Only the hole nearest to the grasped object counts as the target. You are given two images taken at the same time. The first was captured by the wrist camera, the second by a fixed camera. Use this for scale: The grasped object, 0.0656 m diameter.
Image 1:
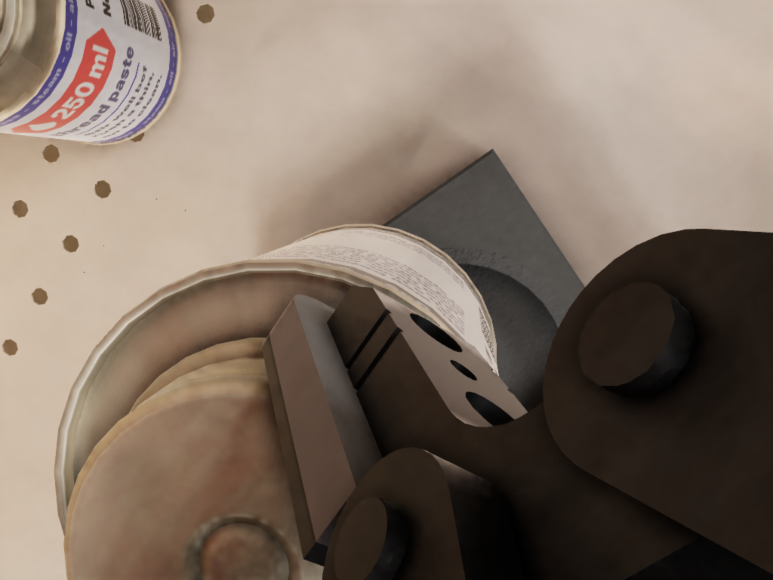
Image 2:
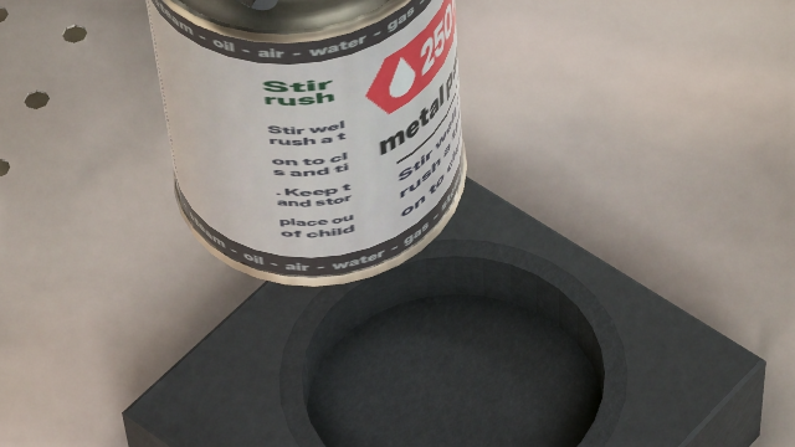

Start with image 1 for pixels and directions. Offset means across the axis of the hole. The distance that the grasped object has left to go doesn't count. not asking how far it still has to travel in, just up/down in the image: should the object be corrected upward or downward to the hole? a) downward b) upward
a
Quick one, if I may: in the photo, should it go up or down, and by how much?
Down, 19.5 mm
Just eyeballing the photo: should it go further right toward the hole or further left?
It should go further right.
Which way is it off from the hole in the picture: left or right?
Left
